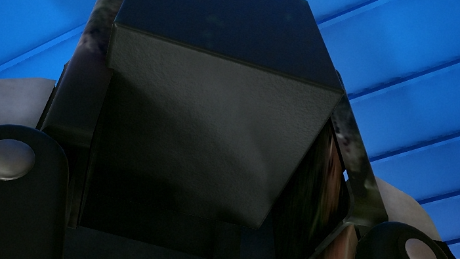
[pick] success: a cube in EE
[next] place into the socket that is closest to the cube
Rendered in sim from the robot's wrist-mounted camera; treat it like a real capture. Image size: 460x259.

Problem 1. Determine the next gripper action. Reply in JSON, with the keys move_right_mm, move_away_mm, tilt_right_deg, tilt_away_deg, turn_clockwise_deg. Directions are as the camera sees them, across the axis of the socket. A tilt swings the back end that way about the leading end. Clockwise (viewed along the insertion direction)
{"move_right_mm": -0.5, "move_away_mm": 0.0, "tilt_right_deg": 0, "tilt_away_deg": 0, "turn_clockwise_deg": 3}

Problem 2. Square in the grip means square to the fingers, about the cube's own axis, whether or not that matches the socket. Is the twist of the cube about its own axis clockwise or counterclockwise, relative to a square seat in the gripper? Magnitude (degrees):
clockwise, 1°

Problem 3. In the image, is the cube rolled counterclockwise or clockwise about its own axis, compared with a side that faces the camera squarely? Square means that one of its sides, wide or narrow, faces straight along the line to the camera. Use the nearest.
counterclockwise
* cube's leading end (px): (180, 149)
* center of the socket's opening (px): (167, 177)
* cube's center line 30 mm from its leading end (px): (224, 34)
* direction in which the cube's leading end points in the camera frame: [-0.32, 0.75, 0.58]
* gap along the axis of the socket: 9.7 mm
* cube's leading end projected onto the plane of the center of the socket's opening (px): (169, 178)
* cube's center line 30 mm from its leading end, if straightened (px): (224, 34)
